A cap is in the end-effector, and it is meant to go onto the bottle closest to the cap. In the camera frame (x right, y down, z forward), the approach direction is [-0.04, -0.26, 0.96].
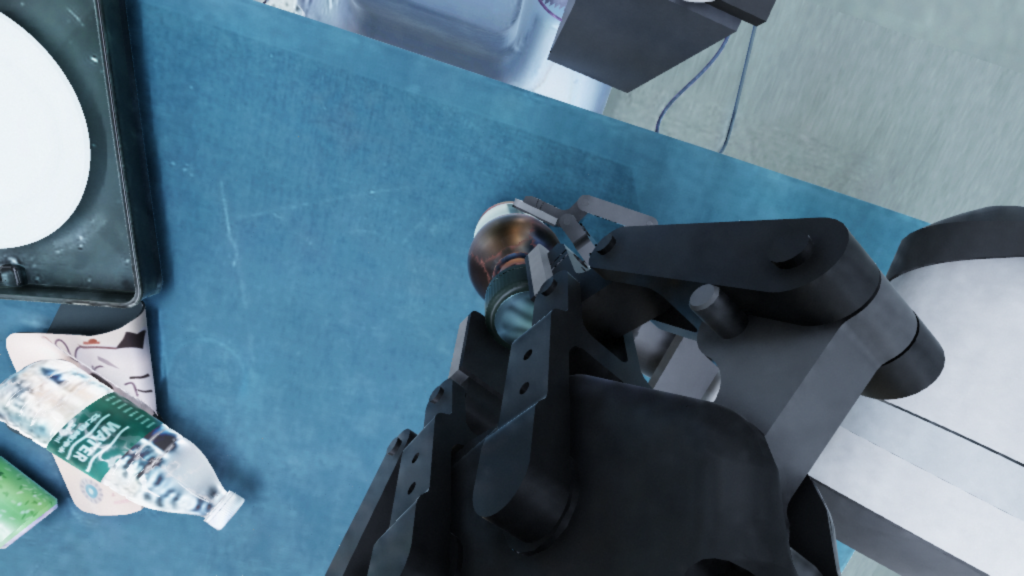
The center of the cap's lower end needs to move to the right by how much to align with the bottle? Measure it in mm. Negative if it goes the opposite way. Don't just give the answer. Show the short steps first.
Leading end at (522,297), bottle at (520,285)
Gap along the axis ≈ 79.9 mm
Pushed straight on, it lands at (513,256)
Its miss has a component of 7.3 px to the left
Scale that way ≈ 1.8 px/mm
Offset = 7.3 / 1.8 = 4.1 mm
=> 4.1
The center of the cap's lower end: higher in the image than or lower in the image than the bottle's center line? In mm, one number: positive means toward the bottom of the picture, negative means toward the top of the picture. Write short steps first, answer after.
Leading end at (522,297), bottle at (520,285)
Gap along the axis ≈ 79.9 mm
Pushed straight on, it lands at (513,256)
Its miss has a component of 28.2 px toward the top of the picture
Scale that way ≈ 1.75 px/mm
Offset = 28.2 / 1.75 = 16.1 mm
=> -16.1
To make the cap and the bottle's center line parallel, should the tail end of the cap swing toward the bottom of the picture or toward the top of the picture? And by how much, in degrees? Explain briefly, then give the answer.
Leading end at (522,297)
10 mm back along its center line: (526,311)
If it were straight, that would be at (524,305)
The difference has a component of 6.4 px toward the bottom of the picture
At about 2.68 px/mm, that's 6.4 / 2.68 = 2.4 mm
Its tail end leans asin(2.4 / 10) = 14° that way, so its leading end points toward the top of the picture
=> Up, 14°
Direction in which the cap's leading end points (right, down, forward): [-0.09, -0.48, 0.87]
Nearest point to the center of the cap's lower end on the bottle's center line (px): (533,337)
